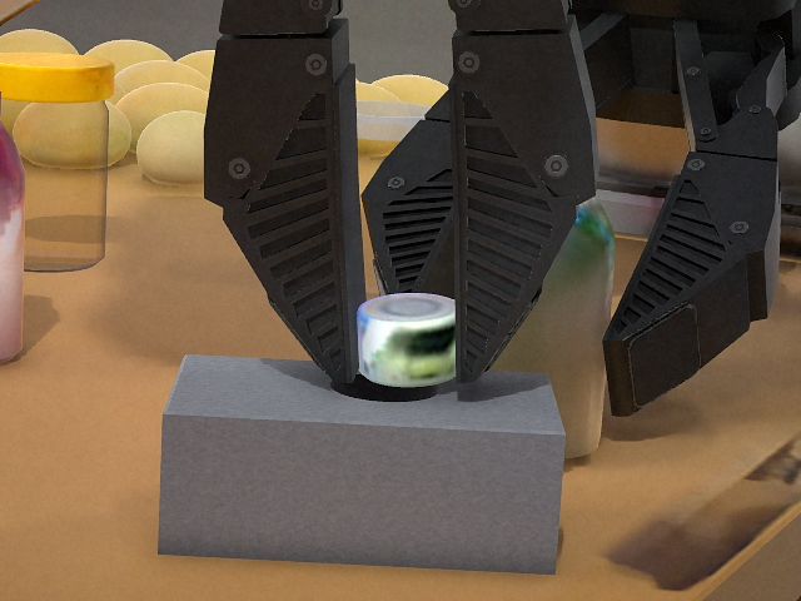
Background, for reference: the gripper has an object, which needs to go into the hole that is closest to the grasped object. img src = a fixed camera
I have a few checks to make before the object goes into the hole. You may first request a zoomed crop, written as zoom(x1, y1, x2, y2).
zoom(280, 220, 570, 510)
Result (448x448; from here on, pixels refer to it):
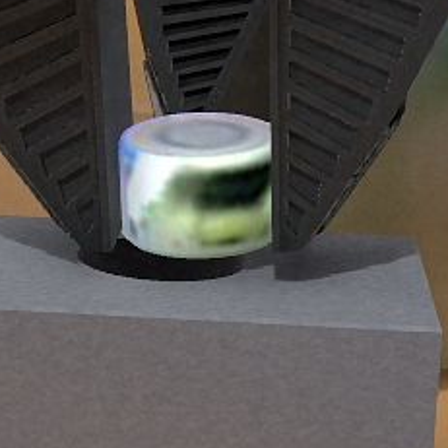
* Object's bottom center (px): (202, 234)
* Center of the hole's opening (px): (161, 258)
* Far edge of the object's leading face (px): (203, 209)
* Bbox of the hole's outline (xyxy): [76, 237, 245, 281]
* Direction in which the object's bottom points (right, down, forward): [0.02, 0.96, 0.29]
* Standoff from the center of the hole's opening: 2.9 mm
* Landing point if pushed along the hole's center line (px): (201, 254)
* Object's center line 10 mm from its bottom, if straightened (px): (206, 166)
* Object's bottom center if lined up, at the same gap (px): (162, 238)

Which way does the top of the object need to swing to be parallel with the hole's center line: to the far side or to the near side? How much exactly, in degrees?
4 degrees to the far side

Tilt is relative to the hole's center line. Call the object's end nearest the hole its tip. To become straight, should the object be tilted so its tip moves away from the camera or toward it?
It should be tilted so its tip moves toward the camera.

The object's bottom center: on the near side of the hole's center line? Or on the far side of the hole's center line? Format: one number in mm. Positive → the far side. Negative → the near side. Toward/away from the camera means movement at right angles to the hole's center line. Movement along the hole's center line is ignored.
3.6

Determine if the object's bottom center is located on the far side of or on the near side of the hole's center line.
Far side
